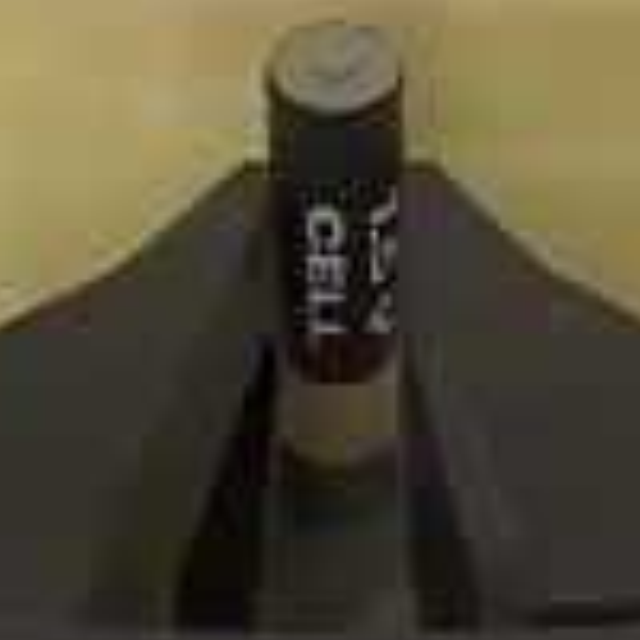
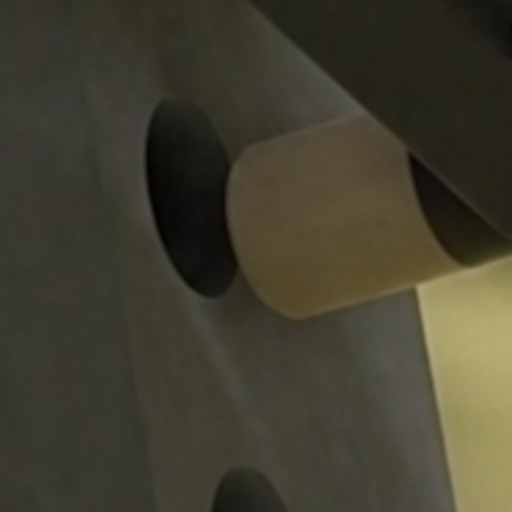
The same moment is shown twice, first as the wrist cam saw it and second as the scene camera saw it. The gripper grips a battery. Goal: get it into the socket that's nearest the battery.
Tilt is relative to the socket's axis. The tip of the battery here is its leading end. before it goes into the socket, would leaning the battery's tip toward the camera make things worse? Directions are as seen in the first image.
no

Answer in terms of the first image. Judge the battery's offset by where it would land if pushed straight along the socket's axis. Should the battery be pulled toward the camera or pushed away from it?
pulled

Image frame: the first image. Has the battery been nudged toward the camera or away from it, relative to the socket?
Away from it

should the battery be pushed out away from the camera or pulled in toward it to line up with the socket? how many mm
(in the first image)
pulled in toward the camera, 3.6 mm
